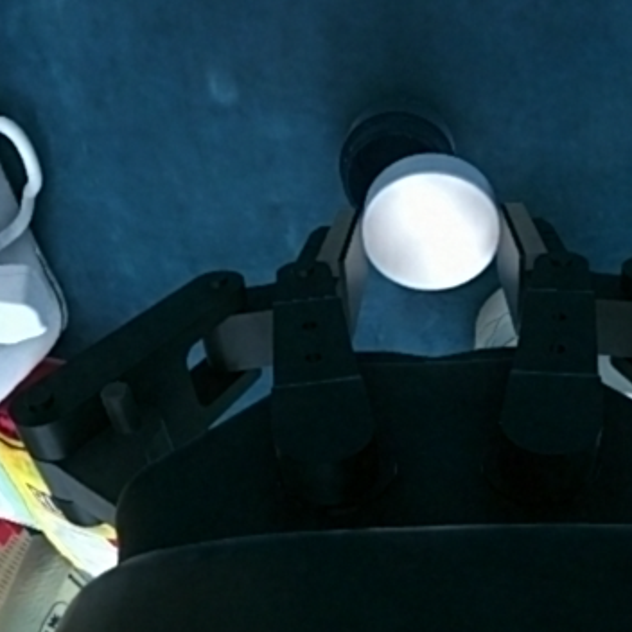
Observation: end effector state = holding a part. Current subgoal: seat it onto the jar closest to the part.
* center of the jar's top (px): (395, 181)
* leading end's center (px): (430, 213)
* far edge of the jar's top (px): (393, 229)
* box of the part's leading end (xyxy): [364, 153, 496, 267]
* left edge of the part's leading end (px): (364, 210)
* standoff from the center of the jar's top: 19.6 mm
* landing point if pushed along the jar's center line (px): (430, 188)
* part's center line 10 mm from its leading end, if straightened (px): (431, 229)
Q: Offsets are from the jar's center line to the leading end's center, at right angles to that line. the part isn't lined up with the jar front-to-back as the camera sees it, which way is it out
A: back, away from the camera
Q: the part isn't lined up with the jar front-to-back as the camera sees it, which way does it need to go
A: forward, toward the camera
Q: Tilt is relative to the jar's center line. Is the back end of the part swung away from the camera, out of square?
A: Yes
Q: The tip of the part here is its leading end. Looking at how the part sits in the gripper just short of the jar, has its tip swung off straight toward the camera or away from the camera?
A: Its tip has swung 4° toward the camera.
